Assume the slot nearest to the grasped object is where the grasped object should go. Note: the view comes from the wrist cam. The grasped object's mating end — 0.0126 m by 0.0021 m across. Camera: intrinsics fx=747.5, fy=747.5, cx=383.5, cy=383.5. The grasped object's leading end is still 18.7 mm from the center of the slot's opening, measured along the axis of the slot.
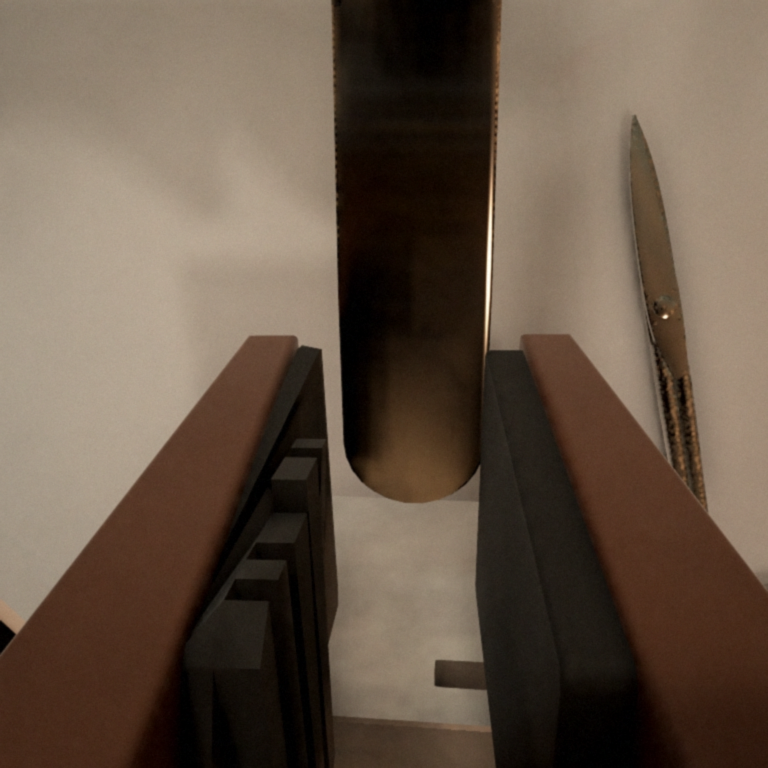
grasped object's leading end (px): (413, 496)
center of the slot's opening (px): (505, 677)
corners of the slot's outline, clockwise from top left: (434, 659), (576, 667), (581, 696), (433, 687)
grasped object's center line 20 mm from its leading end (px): (414, 290)
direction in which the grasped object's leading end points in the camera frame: [0.01, 0.90, 0.43]
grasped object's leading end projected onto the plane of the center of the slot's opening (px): (413, 650)
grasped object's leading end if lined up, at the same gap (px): (516, 519)

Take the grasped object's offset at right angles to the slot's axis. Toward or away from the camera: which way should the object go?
Toward the camera

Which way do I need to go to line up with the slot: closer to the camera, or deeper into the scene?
Closer to the camera.

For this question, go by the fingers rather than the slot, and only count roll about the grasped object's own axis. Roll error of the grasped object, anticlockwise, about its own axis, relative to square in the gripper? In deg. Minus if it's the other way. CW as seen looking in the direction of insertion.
-1.4

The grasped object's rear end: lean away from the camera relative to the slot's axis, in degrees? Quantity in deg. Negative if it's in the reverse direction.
-0.6

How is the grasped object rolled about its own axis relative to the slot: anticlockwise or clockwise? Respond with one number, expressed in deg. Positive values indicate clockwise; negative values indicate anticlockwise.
-2.1

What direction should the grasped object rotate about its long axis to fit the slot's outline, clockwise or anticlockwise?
clockwise
